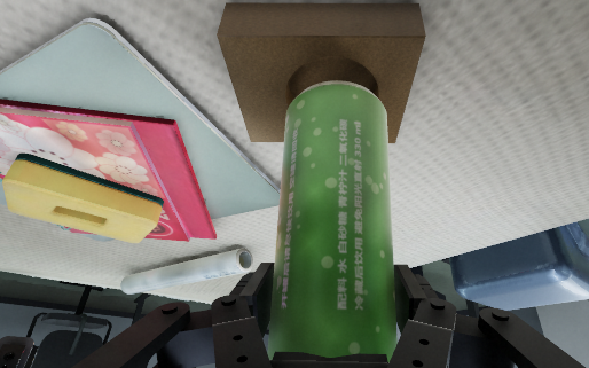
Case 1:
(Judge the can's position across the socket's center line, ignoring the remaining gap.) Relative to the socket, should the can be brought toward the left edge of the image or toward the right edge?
It should be brought toward the left edge.
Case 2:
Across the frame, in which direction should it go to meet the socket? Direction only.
left
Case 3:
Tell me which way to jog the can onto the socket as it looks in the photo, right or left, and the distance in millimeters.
Left, 2.6 millimeters
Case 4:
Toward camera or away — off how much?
7.8 mm toward the camera.
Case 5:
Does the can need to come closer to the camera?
No.
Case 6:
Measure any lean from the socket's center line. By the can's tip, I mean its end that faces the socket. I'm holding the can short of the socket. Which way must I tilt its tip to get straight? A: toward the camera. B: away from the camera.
B
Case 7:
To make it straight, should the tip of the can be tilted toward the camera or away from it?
The tip should be tilted 9° away from the camera.
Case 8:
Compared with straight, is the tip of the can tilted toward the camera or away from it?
The tip is tilted 9° toward the camera.
